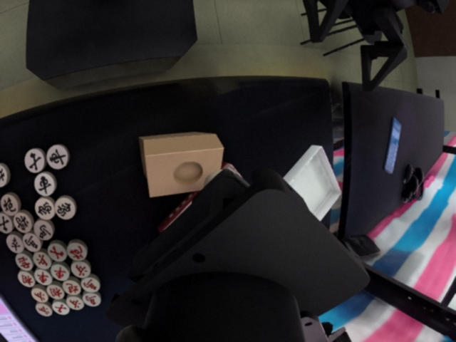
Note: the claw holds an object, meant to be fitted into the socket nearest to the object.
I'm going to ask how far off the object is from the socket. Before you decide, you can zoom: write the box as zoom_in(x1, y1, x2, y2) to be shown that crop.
zoom_in(140, 80, 270, 210)
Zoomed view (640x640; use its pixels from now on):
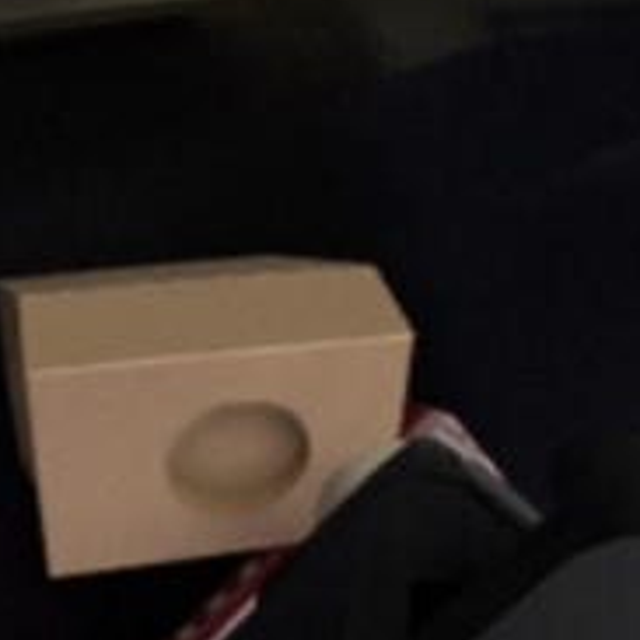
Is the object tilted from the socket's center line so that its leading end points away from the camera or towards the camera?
Away
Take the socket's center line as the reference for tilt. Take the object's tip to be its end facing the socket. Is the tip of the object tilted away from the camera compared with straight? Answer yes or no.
yes
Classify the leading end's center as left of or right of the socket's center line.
Right
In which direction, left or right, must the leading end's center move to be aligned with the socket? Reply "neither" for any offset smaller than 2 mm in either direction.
Left
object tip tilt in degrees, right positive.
7
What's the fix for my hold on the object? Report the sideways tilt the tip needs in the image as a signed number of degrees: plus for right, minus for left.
-7°
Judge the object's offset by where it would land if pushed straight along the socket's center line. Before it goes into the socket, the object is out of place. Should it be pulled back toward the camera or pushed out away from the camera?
Pushed out
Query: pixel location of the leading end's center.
(398, 509)
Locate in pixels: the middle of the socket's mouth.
(237, 461)
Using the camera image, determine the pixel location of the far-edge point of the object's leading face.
(418, 570)
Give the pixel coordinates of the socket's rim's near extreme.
(213, 407)
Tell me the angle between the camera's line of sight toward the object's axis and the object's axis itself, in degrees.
38°
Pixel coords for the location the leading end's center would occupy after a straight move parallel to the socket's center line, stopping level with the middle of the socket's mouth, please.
(331, 367)
